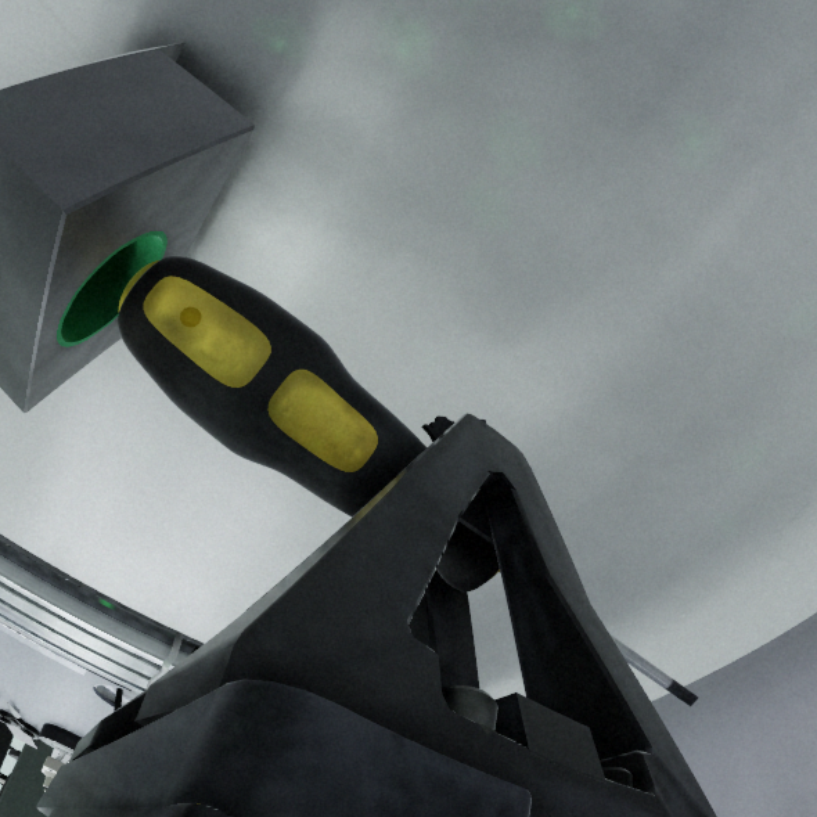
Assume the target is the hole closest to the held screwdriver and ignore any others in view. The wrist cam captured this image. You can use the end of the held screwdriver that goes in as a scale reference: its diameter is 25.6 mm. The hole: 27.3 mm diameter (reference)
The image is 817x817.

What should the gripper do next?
Tilt the held screwdriver's back end 5° toward the bottom of the picture, pivoting on its leading end. Move the held screwdriver 0.0038 m toward the bottom of the picture and 0.0052 m further from the camera. Then slide it straight in.
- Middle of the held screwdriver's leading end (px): [133, 281]
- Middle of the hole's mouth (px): [113, 290]
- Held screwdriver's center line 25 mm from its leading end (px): [238, 364]
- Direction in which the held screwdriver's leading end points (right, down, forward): [-0.79, -0.61, 0.00]
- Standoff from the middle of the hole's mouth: 0.0036 m
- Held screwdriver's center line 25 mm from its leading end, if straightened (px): [231, 373]
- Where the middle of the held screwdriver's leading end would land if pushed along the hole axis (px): [120, 269]
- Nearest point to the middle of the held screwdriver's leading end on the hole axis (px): [125, 302]
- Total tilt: 5°
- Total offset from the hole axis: 0.0065 m
